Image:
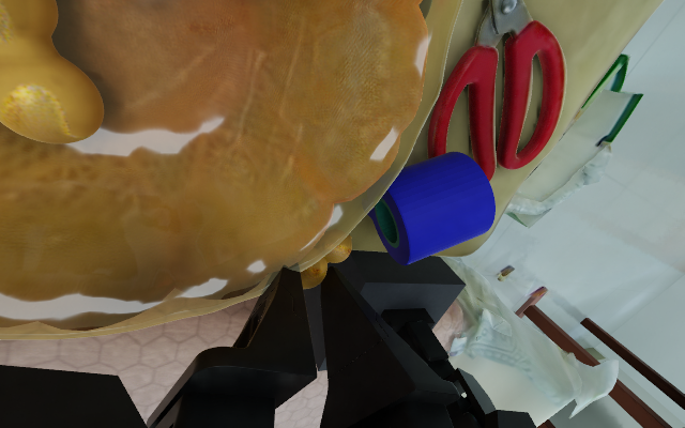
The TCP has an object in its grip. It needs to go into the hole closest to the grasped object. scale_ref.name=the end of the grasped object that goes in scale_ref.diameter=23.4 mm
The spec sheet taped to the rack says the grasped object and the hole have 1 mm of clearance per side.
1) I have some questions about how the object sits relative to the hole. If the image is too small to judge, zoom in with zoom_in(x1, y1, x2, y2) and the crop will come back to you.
zoom_in(330, 170, 440, 280)
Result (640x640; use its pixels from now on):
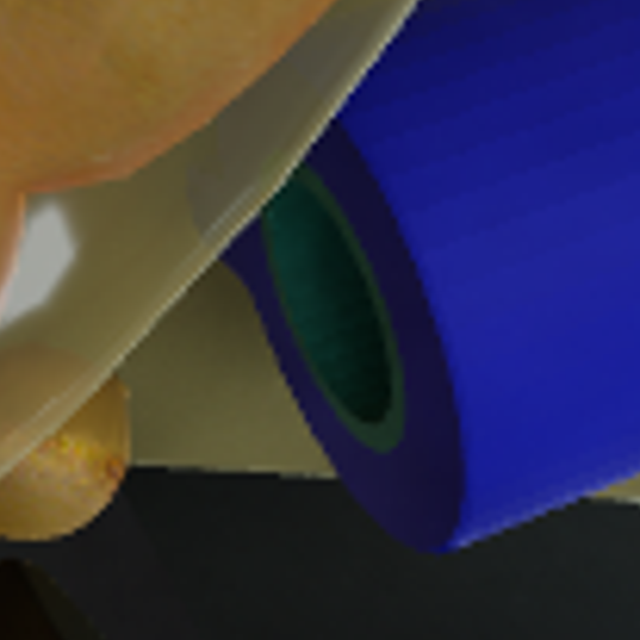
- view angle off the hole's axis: 72.3 degrees
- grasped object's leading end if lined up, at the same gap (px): [125, 376]
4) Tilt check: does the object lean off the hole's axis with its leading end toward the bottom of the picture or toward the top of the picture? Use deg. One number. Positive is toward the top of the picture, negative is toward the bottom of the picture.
11.9
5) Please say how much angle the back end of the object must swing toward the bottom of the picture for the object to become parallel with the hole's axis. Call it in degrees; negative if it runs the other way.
-11.9
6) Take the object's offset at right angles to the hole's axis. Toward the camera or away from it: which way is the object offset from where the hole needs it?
Away
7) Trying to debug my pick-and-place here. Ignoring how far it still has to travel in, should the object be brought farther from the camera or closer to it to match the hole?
Closer
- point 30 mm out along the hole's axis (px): [40, 408]
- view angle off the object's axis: 84.5 degrees
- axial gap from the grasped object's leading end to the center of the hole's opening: 21.3 mm
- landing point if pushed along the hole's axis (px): [319, 310]
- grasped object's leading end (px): [122, 383]
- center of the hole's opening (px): [326, 302]
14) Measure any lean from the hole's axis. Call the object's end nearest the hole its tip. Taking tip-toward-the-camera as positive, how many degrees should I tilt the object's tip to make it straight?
-3.9 degrees
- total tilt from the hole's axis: 12.5 degrees
